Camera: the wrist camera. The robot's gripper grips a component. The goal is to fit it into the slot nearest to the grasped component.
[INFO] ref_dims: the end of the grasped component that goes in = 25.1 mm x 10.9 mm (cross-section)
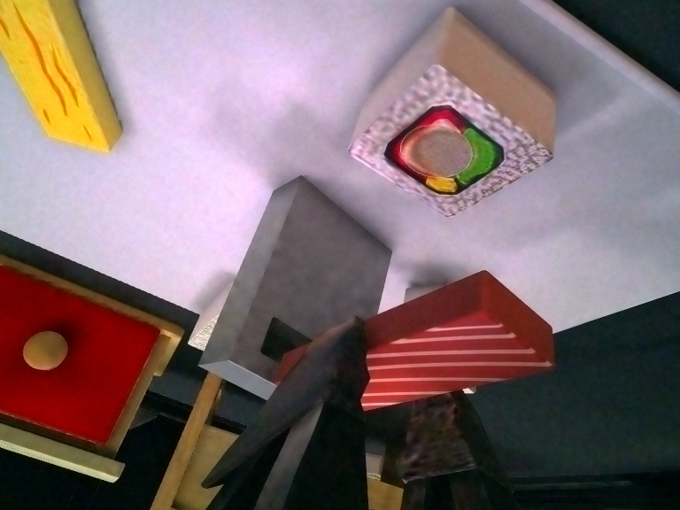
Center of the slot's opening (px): (297, 352)
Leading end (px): (309, 385)
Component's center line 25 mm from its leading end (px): (362, 369)
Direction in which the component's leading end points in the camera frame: [-0.63, 0.37, 0.69]
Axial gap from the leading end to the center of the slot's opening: 5 mm
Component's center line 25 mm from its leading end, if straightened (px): (366, 381)
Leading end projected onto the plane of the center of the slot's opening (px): (299, 386)

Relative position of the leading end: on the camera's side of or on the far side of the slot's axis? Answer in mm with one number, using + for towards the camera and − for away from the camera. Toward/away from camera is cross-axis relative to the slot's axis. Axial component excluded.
1

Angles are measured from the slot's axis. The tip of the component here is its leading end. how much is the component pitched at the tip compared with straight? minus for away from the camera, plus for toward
-2°

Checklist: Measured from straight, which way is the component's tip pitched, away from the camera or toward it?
The tip is pitched 2° away from the camera.

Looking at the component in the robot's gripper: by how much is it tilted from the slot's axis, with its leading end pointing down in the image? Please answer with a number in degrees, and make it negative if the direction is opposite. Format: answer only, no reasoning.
8

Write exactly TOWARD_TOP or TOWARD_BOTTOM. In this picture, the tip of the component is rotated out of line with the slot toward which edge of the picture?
TOWARD_BOTTOM

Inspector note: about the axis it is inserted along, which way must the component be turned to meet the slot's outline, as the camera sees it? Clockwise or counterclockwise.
counterclockwise

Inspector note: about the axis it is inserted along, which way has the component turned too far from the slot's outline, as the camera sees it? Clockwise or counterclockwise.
clockwise
